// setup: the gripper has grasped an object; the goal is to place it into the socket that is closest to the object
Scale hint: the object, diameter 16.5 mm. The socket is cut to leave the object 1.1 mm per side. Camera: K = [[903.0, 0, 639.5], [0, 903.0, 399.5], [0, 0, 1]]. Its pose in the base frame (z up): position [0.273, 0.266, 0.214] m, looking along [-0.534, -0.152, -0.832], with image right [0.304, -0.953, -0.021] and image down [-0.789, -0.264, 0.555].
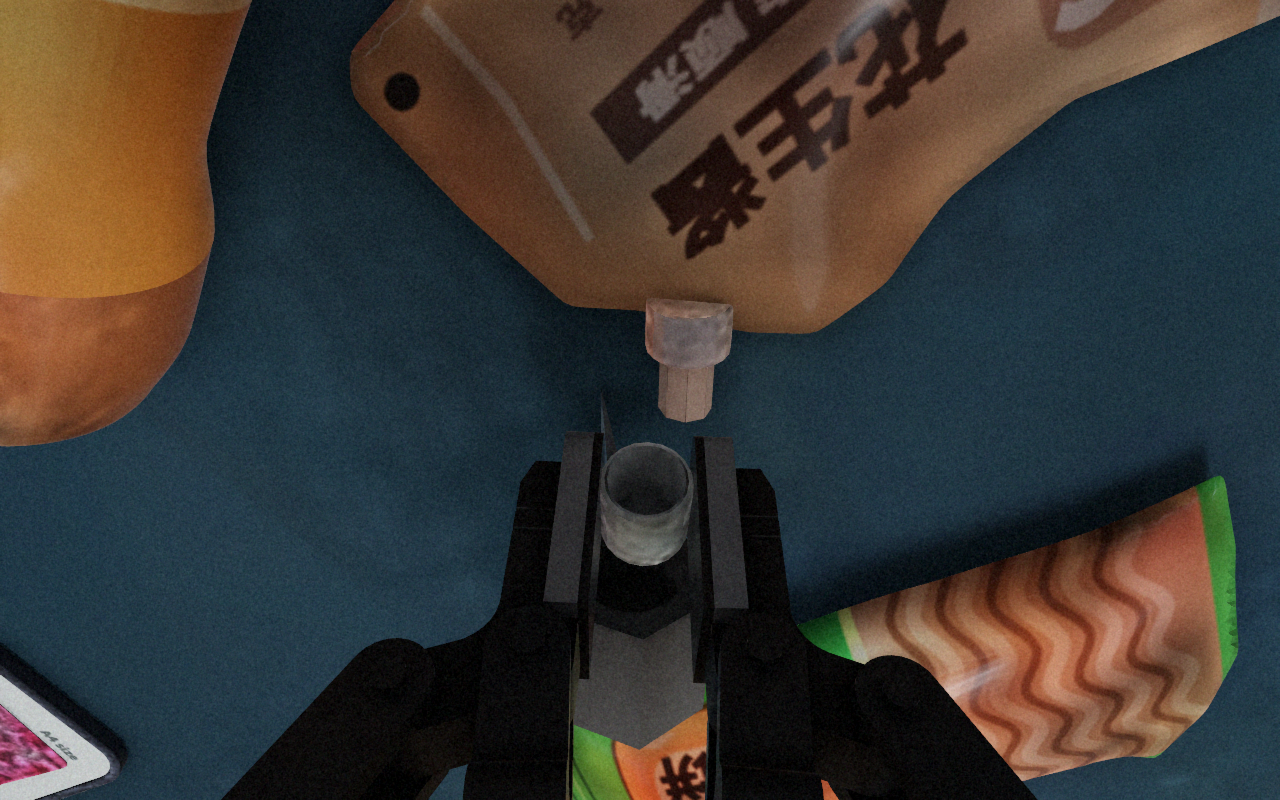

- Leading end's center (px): (643, 528)
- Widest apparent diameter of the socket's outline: 99 px
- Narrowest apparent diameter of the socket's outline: 71 px
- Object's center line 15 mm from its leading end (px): (646, 491)
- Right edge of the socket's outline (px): (682, 576)
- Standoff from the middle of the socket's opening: 7.6 mm
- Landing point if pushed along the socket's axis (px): (643, 557)
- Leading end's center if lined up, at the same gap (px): (633, 545)
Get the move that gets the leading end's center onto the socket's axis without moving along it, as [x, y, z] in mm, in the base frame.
[-0.6, 1.9, 4.7]
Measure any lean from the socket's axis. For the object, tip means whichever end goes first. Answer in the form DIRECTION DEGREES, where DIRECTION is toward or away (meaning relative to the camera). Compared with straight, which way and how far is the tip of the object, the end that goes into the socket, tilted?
away 22
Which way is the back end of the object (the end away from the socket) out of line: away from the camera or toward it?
Toward it
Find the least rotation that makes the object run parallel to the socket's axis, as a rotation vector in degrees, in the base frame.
[-6, 21, 1]
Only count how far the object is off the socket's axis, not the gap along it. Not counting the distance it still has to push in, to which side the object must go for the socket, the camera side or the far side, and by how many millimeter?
To the camera side, 4.7 mm.
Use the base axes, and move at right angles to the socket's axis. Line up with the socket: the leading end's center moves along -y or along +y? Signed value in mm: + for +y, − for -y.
1.9
